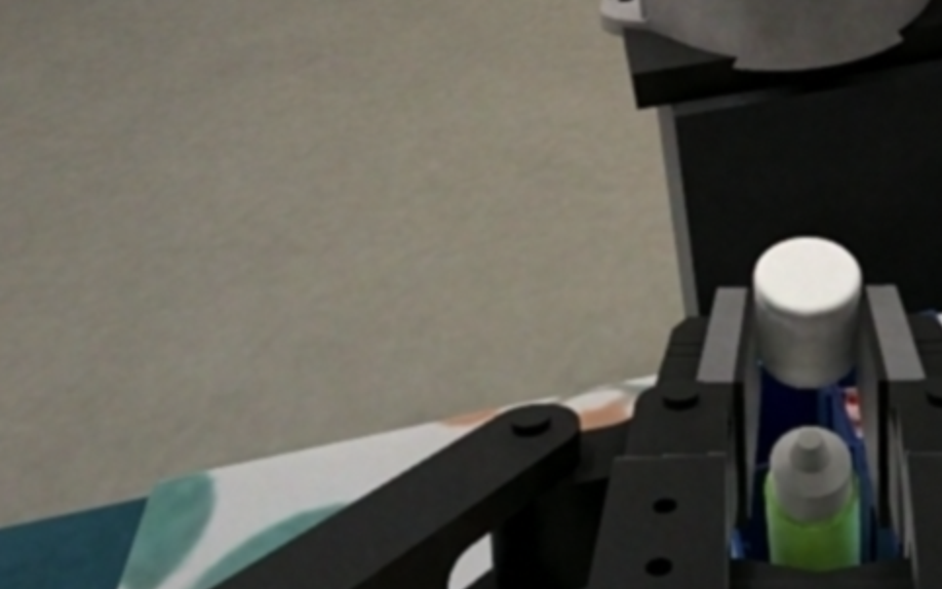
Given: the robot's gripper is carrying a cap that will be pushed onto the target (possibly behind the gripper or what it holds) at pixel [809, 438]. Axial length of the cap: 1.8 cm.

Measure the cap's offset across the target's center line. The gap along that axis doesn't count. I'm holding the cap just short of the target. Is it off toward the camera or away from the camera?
It's off away from the camera.
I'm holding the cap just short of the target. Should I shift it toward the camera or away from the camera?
I should shift it toward the camera.
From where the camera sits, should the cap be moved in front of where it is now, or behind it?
in front
